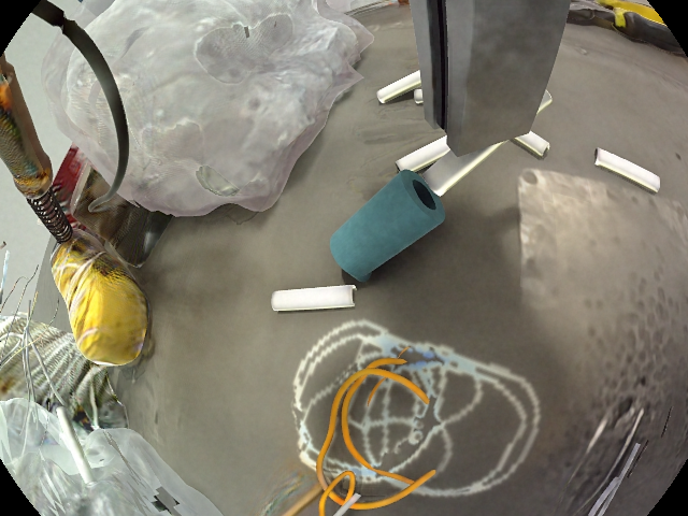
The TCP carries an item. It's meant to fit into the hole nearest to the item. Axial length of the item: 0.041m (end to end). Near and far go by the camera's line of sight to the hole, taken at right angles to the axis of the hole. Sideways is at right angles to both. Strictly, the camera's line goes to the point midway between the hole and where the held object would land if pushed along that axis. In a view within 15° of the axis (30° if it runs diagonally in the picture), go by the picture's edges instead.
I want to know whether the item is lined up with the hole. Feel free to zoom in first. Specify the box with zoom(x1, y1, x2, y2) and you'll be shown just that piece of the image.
zoom(380, 120, 490, 230)
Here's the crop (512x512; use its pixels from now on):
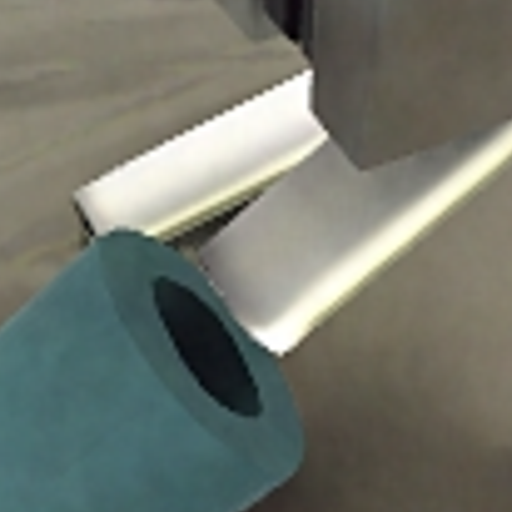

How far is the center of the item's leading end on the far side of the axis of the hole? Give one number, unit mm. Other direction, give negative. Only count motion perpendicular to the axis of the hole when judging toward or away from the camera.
-1.3

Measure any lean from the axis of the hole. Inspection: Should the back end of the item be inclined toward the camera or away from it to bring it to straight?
The back end should be inclined 8° toward the camera.

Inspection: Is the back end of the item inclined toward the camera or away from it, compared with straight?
The back end is inclined 8° away from the camera.

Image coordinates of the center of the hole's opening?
[207, 346]

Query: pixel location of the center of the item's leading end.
[236, 305]

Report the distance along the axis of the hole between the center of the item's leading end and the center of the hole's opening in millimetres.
3.5 mm

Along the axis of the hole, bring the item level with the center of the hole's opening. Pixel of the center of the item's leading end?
[193, 340]

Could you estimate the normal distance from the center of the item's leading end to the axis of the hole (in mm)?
1.5 mm
